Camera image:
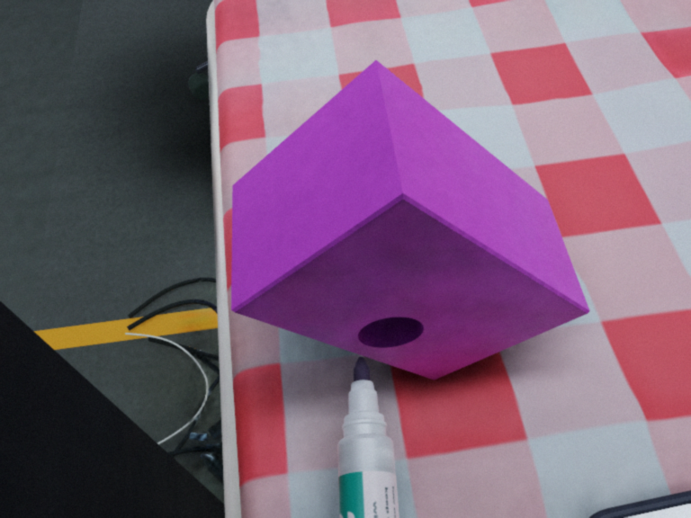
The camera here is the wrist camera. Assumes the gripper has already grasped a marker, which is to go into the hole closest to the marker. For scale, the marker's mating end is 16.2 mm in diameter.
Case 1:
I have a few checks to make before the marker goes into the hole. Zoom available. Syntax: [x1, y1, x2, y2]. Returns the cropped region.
[180, 238, 460, 518]
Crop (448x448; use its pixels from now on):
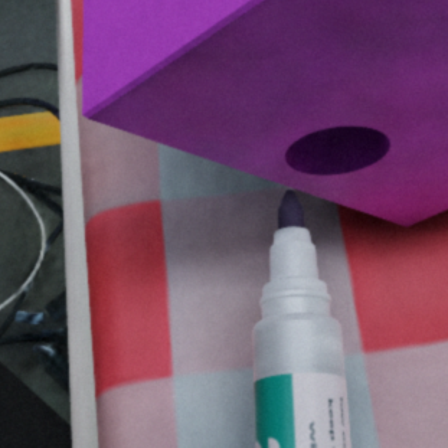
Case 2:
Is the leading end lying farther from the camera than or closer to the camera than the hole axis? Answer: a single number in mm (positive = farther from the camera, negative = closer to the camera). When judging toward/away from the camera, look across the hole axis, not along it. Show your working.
Leading end at (289, 190), hole at (337, 151)
Gap along the axis ≈ 3.1 mm
Pushed straight in, it lands at (287, 176)
Its miss has a component of 17.3 px farther from the camera
Scale that way ≈ 2.24 px/mm
Offset = 17.3 / 2.24 = 7.7 mm
Final answer: 7.7
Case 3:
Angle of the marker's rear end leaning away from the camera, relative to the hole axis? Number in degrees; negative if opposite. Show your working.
Leading end at (289, 190)
30 mm back along its center line: (297, 347)
If it were straight, that would be at (308, 344)
The difference has a component of 1.8 px farther from the camera
At about 1.56 px/mm, that's 1.8 / 1.56 = 1.2 mm
Its rear end leans asin(1.2 / 30) = 2° that way, so its leading end points closer to the camera
Final answer: 2
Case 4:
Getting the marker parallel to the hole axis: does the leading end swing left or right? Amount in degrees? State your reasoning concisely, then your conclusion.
Leading end at (289, 190)
30 mm back along its center line: (297, 347)
If it were straight, that would be at (308, 344)
The difference has a component of 11.6 px left
At about 5.57 px/mm, that's 11.6 / 5.57 = 2.1 mm
Its rear end leans asin(2.1 / 30) = 4° that way, so its leading end points right
Final answer: left, 4°
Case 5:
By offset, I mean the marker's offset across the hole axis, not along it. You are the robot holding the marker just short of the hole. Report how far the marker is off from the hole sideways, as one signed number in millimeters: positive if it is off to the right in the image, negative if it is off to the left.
-10.2 mm
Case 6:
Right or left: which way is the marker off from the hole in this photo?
It's off to the left.
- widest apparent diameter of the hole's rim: 106 px
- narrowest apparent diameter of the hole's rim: 47 px
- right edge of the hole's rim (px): (390, 144)
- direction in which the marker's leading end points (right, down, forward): [-0.03, -0.85, 0.52]
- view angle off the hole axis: 64°
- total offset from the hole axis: 12.8 mm
